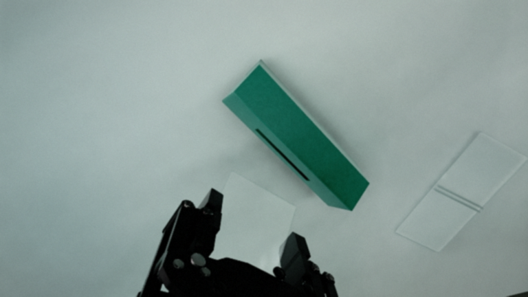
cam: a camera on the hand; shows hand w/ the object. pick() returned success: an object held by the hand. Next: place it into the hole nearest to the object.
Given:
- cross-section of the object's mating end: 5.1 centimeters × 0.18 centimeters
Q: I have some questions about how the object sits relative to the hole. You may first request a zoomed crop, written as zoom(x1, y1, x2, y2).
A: zoom(150, 77, 370, 297)
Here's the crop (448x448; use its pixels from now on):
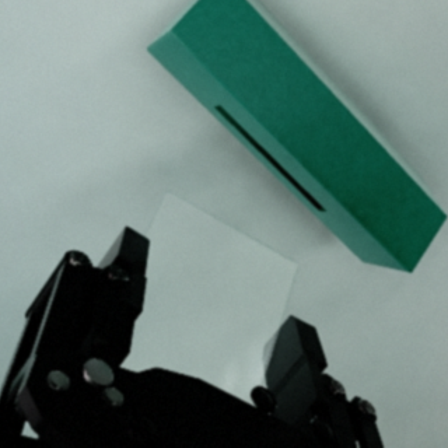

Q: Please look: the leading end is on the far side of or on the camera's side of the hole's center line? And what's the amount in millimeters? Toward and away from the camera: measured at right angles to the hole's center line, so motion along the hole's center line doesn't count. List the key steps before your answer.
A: Leading end at [235, 227], hole at [272, 160]
Gap along the axis ≈ 28.0 mm
Pushed straight in, it lands at [286, 161]
Its miss has a component of 7.6 px towards the camera
Scale that way ≈ 0.97 px/mm
Offset = 7.6 / 0.97 = 7.8 mm
Answer: camera's side, 7.8 mm

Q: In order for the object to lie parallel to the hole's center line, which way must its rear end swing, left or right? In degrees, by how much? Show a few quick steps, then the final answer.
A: Leading end at [235, 227]
30 mm back along its center line: [201, 316]
If it were straight, that would be at [175, 304]
The difference has a component of 26.7 px right
At about 3.38 px/mm, that's 26.7 / 3.38 = 7.9 mm
Its rear end leans asin(7.9 / 30) = 15° that way, so its leading end points left
Answer: left, 15°

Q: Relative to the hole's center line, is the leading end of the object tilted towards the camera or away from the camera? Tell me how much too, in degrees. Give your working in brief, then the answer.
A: If it were straight, the object would be seen about 78° from end-on
It's seen about 66° from end-on
Its rear end leans 78 - 66 = 12° towards the camera, so its leading end points away from the camera
Answer: away, 12°

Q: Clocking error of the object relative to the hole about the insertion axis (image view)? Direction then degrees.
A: CCW 7 deg

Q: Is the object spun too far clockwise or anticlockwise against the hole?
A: anticlockwise
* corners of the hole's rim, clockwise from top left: [213, 106], [219, 105], [327, 212], [319, 211]
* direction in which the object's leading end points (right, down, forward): [0.33, -0.79, 0.51]
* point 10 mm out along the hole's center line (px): [254, 182]
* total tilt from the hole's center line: 20°
